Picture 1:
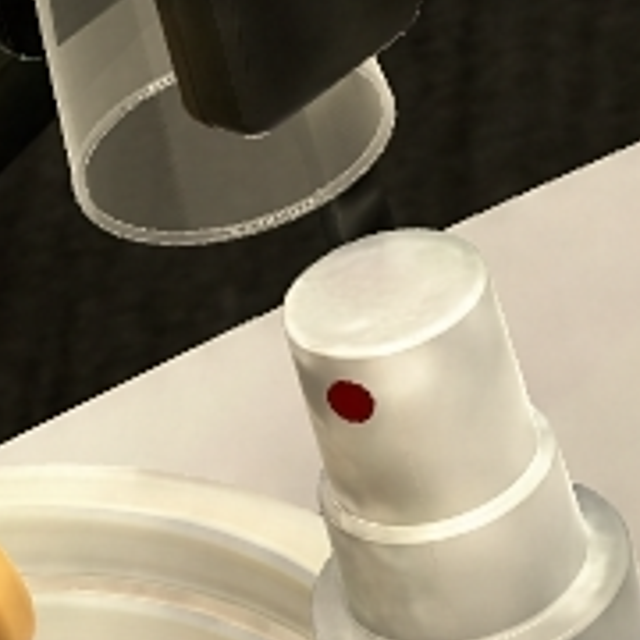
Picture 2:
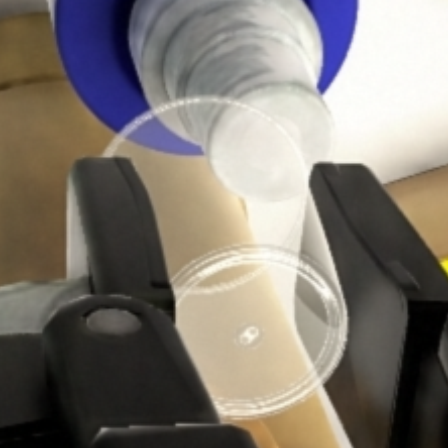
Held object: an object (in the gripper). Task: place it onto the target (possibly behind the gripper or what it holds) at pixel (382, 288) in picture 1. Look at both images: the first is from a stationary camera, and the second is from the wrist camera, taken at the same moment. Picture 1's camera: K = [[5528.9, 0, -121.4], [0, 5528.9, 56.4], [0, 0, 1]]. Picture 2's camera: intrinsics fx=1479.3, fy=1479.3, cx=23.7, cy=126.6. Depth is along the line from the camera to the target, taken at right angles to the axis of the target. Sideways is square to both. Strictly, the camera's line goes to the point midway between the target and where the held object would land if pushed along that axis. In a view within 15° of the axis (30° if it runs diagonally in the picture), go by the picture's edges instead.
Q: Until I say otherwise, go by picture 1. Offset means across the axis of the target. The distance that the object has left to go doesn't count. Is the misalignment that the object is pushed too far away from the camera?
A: Yes

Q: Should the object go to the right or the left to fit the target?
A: It should go to the right.

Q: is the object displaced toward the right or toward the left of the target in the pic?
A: toward the left
